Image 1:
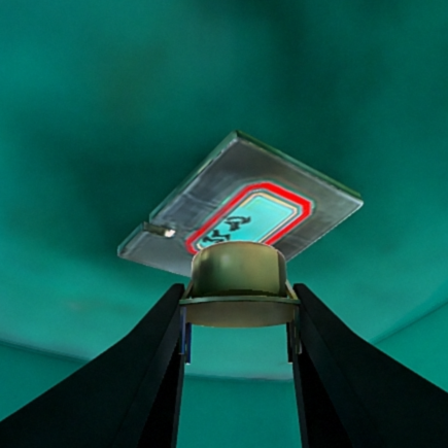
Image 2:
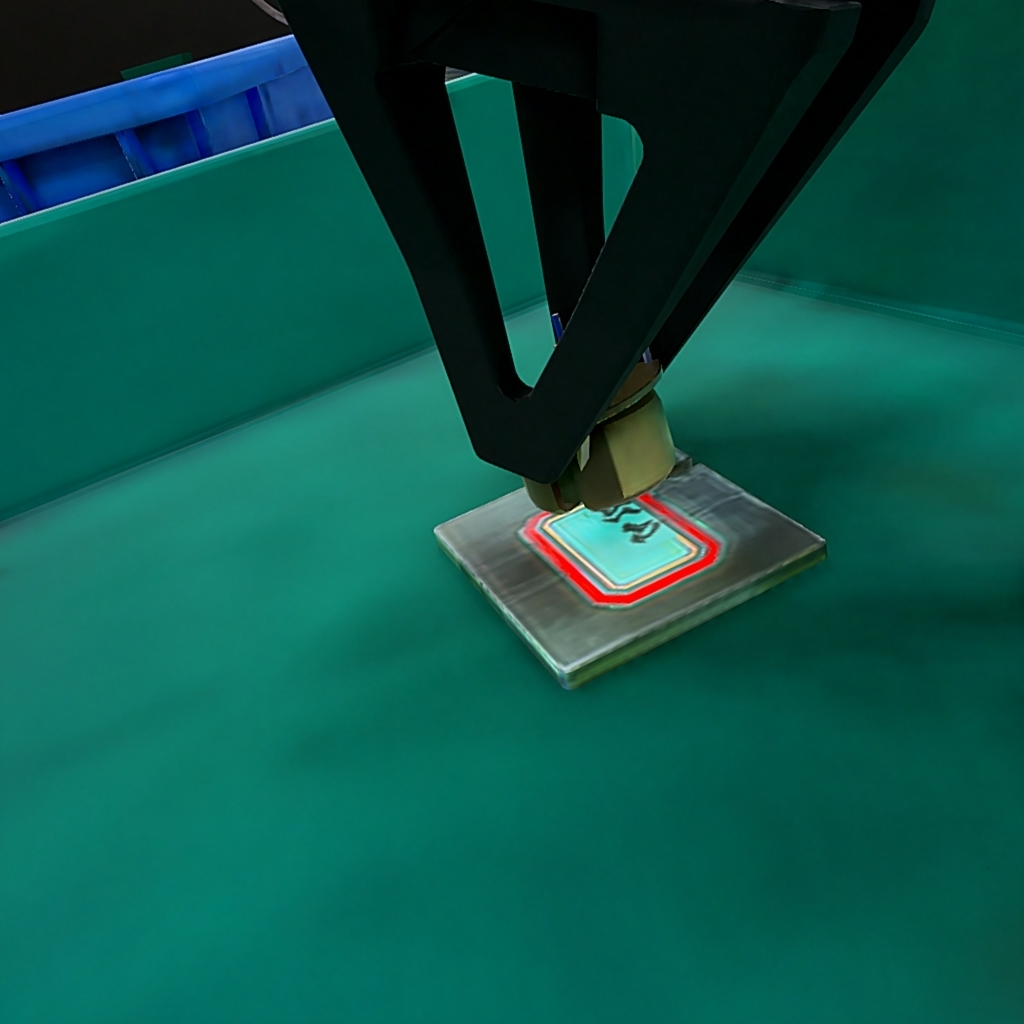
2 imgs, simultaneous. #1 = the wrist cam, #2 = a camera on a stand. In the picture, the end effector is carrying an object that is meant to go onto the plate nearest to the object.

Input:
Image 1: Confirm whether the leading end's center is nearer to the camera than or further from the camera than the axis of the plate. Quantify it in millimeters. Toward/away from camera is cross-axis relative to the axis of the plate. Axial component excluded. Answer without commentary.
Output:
0.0 mm
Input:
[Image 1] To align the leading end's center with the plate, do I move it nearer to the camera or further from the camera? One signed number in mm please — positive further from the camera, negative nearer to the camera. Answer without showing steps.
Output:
0.0
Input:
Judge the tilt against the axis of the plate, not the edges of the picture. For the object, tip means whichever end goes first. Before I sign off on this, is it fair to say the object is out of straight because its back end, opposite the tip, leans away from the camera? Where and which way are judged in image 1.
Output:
Yes
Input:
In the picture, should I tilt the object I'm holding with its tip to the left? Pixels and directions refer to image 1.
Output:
Yes
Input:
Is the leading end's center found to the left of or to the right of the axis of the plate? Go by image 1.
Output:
left
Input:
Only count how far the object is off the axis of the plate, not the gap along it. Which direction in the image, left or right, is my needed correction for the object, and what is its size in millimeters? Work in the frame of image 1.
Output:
Right, 1.0 mm
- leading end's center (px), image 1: [238, 256]
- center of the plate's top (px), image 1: [238, 233]
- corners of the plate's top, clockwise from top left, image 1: [229, 132], [367, 202], [244, 292], [116, 258]
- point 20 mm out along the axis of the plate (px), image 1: [248, 293]
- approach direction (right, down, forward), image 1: [-0.12, -0.70, 0.71]
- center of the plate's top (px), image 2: [613, 529]
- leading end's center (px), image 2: [605, 488]
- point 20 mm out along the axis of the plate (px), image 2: [590, 431]
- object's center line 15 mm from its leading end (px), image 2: [581, 409]
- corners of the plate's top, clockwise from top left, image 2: [429, 526], [647, 428], [841, 534], [562, 678]
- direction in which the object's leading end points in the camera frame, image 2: [0.31, 0.90, 0.31]
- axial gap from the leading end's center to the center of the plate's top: 8.1 mm
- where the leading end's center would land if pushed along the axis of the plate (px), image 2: [614, 526]
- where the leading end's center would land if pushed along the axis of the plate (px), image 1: [235, 233]
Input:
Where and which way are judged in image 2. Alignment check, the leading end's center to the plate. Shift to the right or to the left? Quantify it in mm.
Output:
0.4 mm left
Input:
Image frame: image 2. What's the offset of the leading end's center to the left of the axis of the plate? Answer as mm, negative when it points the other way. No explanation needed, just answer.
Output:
-0.4
